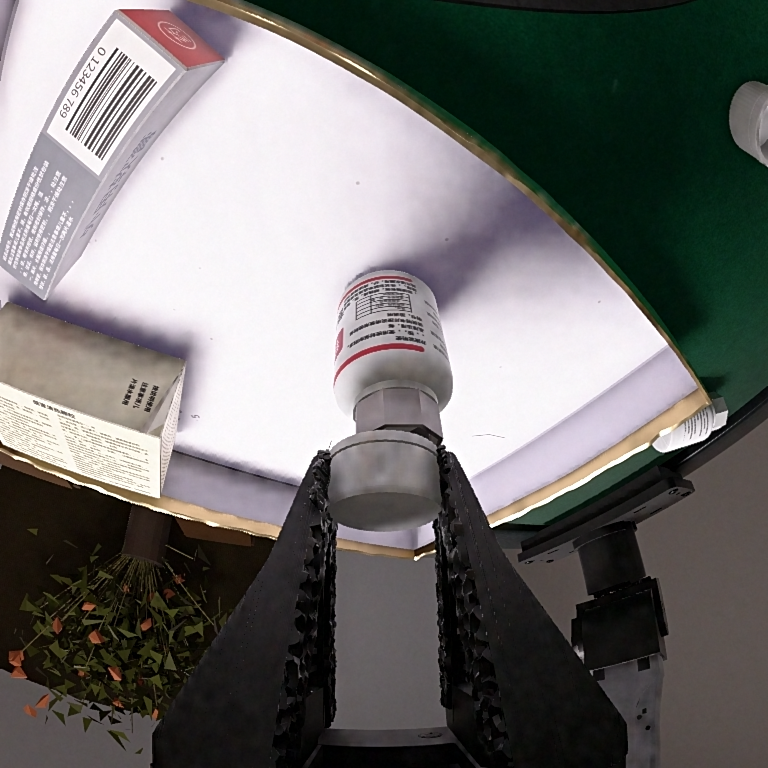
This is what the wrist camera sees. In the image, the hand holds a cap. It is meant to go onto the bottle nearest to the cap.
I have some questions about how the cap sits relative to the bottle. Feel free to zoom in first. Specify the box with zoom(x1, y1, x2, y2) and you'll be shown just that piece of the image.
zoom(260, 360, 470, 570)
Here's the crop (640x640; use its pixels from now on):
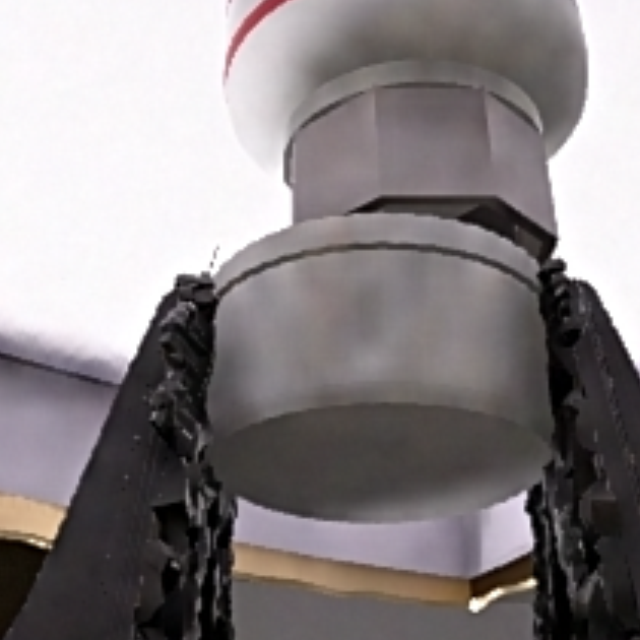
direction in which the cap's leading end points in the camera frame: [-0.01, -0.76, 0.65]
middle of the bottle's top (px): (422, 268)
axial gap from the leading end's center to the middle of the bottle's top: 3.5 mm
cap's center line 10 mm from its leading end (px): (379, 411)
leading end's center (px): (378, 305)
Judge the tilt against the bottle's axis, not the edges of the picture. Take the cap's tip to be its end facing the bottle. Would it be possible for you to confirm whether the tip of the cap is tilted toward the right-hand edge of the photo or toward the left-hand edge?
It is tilted toward the right-hand edge.
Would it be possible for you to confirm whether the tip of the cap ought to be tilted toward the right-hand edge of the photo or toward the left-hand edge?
It ought to be tilted toward the left-hand edge.
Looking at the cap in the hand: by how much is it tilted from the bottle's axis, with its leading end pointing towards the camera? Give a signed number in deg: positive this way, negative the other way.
0
